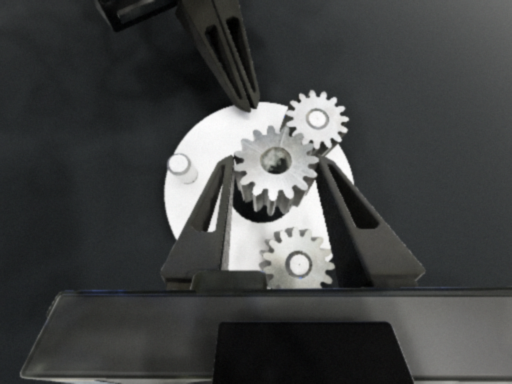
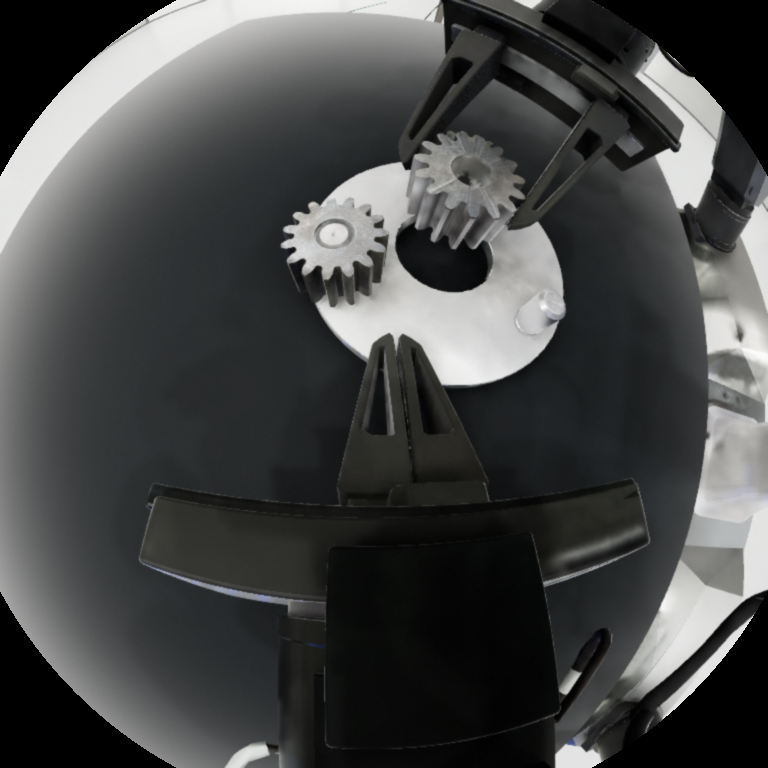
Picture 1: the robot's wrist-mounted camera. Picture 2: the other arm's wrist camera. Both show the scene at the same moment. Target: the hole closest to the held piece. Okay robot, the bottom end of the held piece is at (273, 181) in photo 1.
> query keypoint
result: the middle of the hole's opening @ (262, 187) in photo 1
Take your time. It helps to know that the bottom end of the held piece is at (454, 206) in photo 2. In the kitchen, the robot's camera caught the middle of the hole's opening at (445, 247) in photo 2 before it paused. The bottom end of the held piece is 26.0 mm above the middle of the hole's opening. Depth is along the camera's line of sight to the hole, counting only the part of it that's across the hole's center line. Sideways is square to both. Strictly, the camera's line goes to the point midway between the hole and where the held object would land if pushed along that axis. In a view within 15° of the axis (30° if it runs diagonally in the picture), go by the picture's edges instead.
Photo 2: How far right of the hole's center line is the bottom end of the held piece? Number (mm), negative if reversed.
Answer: -3.6
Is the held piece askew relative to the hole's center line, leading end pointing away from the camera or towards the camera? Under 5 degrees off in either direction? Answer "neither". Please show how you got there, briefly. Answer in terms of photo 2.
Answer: If it were straight, the held piece would be seen about 47° from end-on
It's seen about 36° from end-on
Its upper end leans 47 - 36 = 11° towards the camera, so its leading end points away from the camera
Answer: away
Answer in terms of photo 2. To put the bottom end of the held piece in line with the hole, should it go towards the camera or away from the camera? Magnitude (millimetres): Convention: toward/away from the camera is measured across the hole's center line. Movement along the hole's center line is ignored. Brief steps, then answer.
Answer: Photo 2: leading end at (454, 206), hole at (445, 247)
Photo 1: leading end at (273, 181), hole at (262, 187)
Let g be the gap along the axis, d the offset away from photo 2's camera, and s the offset to the right in photo 2
s ≈ -3.6 mm
In photo 2 it looks 18.5 mm out along the axis: 0.63 g + 0.78 d + 0.01 s = 18.5
In photo 1 it looks 5.8 mm out along the axis: 0.23 g - 0.8 d - 0.56 s = 5.8
Solving: g = 26.0 mm, d = 2.8 mm
Answer: 2.8 mm towards
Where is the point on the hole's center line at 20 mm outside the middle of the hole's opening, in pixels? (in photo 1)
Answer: (265, 180)
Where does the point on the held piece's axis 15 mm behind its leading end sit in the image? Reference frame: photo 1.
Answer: (274, 170)
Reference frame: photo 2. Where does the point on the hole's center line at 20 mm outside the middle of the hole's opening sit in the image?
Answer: (456, 222)
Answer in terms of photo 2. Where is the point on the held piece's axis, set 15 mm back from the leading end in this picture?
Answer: (464, 187)
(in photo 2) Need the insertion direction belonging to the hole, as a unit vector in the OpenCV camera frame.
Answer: [-0.07, 0.16, 0.98]
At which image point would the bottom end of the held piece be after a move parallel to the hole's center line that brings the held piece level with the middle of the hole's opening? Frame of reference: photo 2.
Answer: (440, 240)
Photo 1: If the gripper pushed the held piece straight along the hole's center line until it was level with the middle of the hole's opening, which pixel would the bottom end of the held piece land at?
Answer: (268, 190)
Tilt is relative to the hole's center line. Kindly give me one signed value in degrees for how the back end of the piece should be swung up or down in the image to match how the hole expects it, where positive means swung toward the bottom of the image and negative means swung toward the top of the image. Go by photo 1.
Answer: +10°
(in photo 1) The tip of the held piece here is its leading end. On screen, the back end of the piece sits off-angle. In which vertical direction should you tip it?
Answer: Down
